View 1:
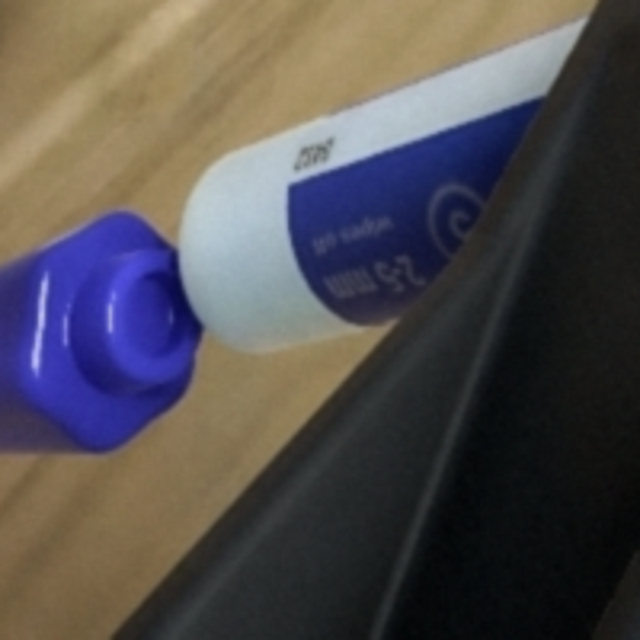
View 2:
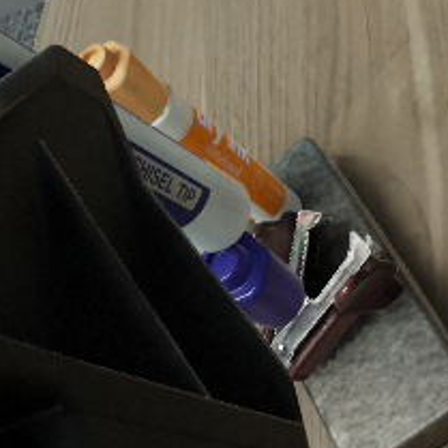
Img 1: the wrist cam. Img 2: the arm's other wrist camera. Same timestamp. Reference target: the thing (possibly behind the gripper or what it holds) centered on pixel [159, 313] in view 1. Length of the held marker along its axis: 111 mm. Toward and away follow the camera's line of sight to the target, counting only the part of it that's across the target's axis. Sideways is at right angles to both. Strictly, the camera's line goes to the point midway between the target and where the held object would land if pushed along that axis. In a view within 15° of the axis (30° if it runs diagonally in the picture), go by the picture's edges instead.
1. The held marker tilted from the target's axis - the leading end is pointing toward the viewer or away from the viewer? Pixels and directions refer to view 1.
Away

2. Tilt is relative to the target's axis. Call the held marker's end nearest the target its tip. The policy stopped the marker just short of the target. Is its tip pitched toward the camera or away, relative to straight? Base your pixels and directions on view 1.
Its tip is pitched away from the camera.

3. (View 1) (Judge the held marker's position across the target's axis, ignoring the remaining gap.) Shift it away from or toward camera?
Toward
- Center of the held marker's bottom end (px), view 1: (257, 247)
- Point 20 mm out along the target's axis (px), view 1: (308, 270)
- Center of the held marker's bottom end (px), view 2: (218, 215)
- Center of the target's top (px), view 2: (218, 260)
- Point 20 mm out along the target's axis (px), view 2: (168, 228)
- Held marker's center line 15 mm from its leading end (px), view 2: (180, 192)
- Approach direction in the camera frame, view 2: [0.63, 0.38, 0.67]
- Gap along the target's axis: 0.36 cm
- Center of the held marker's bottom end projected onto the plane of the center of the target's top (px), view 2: (226, 221)
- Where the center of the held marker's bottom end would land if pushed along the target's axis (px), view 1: (233, 254)
